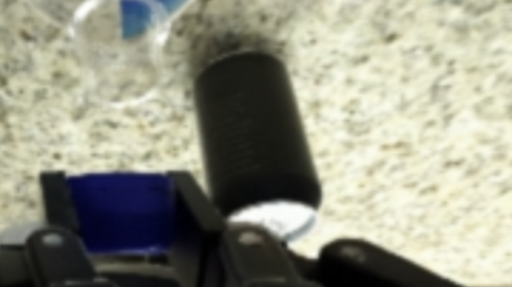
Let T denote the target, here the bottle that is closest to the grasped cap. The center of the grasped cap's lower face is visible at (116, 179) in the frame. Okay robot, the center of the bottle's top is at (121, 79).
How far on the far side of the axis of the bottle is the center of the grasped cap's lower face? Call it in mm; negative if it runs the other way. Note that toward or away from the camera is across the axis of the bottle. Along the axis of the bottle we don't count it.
-1.6
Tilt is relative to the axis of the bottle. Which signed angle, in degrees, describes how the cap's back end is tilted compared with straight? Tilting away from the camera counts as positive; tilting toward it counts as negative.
+26°
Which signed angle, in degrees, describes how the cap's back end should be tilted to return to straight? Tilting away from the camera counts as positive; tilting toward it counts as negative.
-26°
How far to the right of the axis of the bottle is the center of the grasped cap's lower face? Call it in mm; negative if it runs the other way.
-3.3
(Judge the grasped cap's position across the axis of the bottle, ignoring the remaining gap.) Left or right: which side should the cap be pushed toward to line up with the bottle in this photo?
right
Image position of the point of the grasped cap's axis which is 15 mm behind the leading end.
(117, 234)
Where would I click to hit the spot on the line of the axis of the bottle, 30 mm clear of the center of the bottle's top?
(127, 158)
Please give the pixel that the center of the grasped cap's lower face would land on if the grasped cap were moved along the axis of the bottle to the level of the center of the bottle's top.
(110, 76)
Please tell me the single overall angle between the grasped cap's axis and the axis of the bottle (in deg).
26 degrees
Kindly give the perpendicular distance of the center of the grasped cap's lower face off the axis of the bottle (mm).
3.7 mm
